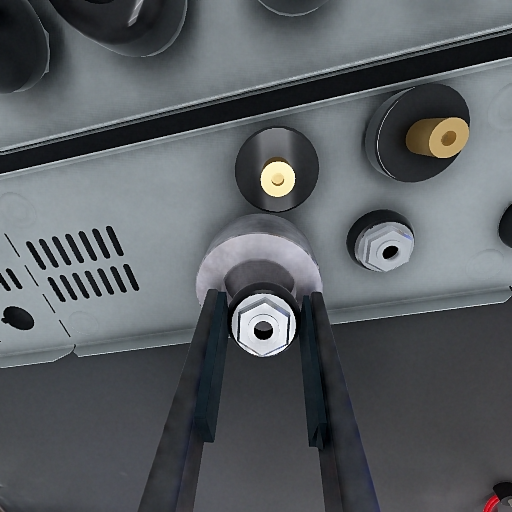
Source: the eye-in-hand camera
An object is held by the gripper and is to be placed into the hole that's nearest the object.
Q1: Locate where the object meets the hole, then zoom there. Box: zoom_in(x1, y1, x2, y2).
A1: zoom_in(190, 230, 340, 380)
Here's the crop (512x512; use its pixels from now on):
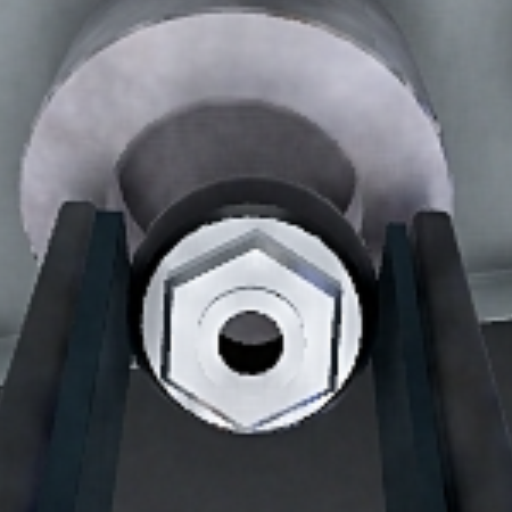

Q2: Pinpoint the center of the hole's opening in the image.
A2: [234, 212]

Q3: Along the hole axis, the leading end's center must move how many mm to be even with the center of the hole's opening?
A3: 8.7 mm

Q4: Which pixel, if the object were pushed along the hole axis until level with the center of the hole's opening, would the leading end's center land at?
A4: [252, 254]

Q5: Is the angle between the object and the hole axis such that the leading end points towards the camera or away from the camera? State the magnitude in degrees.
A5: 20° away

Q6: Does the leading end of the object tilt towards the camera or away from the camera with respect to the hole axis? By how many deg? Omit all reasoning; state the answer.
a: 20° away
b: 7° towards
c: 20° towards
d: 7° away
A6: a

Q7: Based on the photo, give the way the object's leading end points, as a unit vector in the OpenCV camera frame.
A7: [0.04, -0.09, 1.00]

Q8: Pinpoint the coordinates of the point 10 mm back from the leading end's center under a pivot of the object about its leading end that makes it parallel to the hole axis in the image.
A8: [250, 355]

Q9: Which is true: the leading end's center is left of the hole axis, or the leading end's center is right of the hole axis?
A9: Right

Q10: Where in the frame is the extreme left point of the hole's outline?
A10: [106, 206]

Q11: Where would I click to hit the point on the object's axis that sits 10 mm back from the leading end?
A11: [251, 326]

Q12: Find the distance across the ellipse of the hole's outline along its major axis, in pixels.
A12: 255

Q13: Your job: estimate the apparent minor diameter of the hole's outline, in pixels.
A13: 215

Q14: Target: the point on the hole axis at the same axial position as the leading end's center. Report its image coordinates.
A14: [231, 253]

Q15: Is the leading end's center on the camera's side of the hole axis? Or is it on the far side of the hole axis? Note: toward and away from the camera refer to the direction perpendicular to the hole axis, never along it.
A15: Far side

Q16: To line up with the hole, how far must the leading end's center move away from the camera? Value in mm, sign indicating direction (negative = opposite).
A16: -6.1

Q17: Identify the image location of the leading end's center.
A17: [251, 297]
